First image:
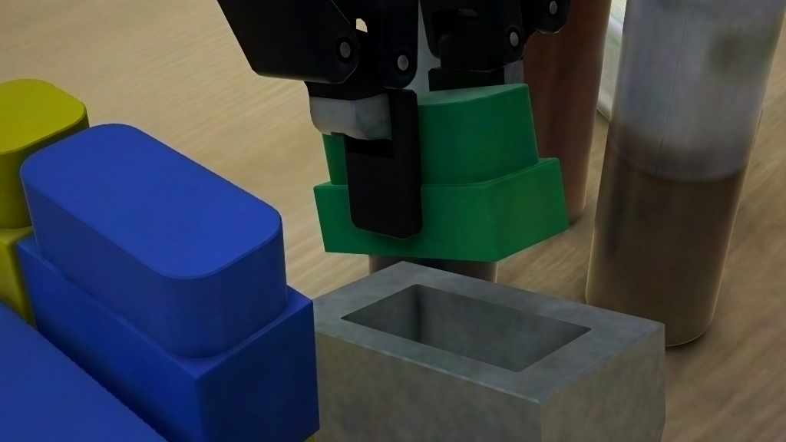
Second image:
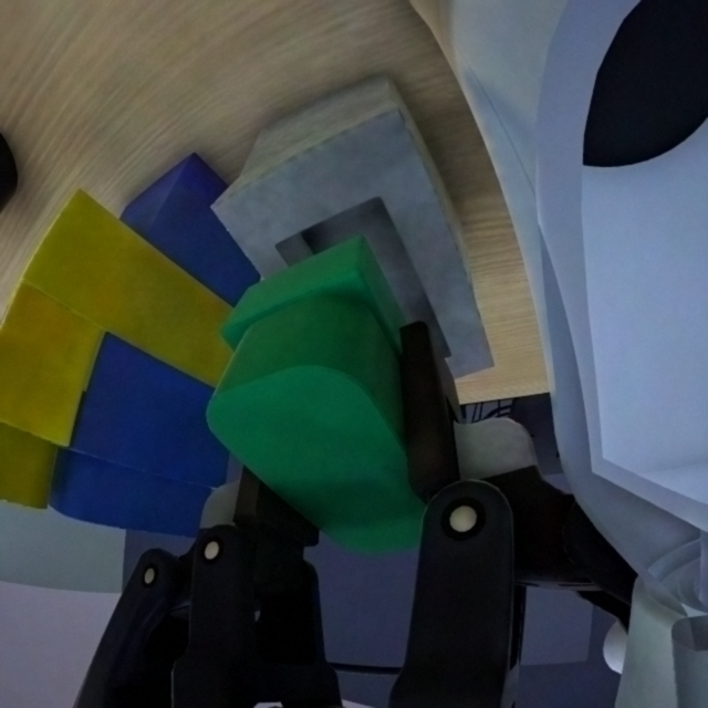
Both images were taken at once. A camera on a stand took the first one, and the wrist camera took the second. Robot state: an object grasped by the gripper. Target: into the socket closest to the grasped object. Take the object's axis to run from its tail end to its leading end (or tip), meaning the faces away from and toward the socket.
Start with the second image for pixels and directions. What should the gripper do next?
Swing the object's tail end 3° right and 7° away from the camera, pivoting on its leading end. Shift the object 4.0 mm right. Then push it straight in.
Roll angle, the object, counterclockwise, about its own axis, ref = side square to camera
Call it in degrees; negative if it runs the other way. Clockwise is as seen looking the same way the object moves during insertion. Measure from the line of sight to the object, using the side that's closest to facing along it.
+29
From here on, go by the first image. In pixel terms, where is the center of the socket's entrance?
(461, 323)
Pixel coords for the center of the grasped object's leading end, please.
(442, 240)
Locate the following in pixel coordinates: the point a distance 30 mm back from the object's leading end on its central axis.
(424, 131)
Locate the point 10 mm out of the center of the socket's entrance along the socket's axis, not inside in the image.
(459, 289)
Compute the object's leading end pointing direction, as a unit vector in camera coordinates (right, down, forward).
[0.17, 0.97, 0.19]
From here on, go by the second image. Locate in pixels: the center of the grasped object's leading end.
(361, 363)
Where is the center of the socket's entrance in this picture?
(374, 305)
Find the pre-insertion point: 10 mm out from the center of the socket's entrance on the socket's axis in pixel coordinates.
(375, 326)
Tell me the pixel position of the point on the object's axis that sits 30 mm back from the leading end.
(353, 456)
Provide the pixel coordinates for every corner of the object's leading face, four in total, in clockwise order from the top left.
(246, 288), (363, 233), (451, 421), (359, 447)
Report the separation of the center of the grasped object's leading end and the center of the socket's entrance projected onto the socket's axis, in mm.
25.2 mm
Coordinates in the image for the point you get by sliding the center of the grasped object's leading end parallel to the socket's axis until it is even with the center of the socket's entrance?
(361, 305)
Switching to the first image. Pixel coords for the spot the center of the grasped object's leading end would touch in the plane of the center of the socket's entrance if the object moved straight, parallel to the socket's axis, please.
(448, 326)
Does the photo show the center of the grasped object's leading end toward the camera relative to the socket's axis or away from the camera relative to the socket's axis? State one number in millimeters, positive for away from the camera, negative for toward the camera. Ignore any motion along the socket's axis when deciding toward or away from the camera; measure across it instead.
-1.5
